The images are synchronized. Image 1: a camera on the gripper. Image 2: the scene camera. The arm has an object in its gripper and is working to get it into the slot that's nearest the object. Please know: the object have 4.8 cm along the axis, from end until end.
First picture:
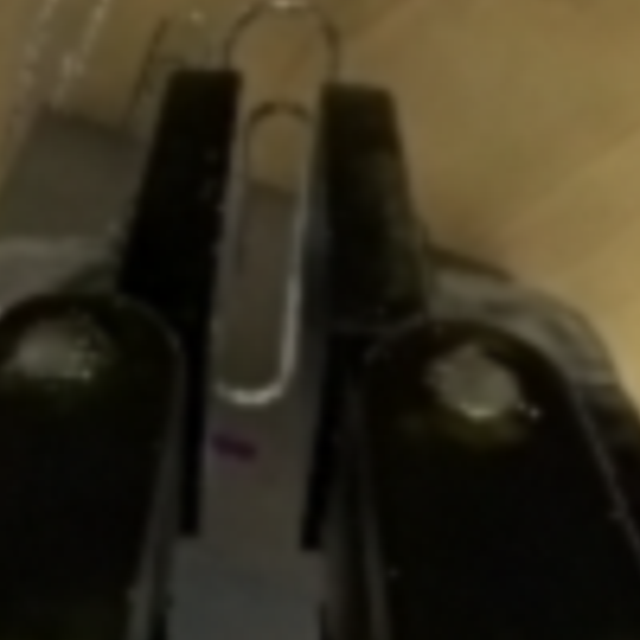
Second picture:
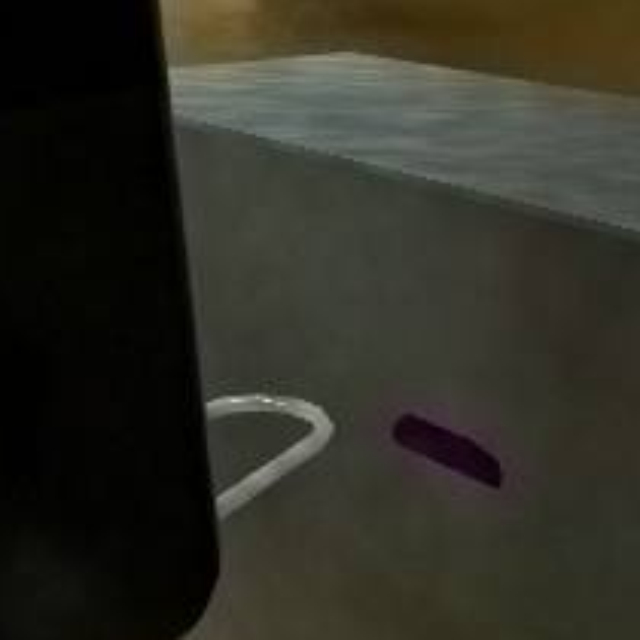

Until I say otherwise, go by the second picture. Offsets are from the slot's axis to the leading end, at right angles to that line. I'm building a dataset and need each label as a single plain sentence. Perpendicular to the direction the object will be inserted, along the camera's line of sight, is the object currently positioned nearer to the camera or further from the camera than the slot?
It is positioned nearer to the camera.

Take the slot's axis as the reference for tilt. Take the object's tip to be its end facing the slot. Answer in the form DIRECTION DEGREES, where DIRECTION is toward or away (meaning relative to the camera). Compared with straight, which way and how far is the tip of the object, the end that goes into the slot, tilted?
away 14.9

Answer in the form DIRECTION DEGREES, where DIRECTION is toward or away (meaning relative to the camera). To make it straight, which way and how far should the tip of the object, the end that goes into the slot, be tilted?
toward 14.9

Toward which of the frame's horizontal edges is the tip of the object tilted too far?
Toward the top edge

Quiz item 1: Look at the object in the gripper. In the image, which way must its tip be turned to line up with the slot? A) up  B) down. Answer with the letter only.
B

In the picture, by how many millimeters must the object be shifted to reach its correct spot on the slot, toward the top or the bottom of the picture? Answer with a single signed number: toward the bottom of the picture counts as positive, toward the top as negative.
+5.9 mm

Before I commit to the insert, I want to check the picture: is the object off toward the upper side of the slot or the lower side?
It's off toward the upper side in the picture.

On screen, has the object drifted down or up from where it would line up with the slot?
Up
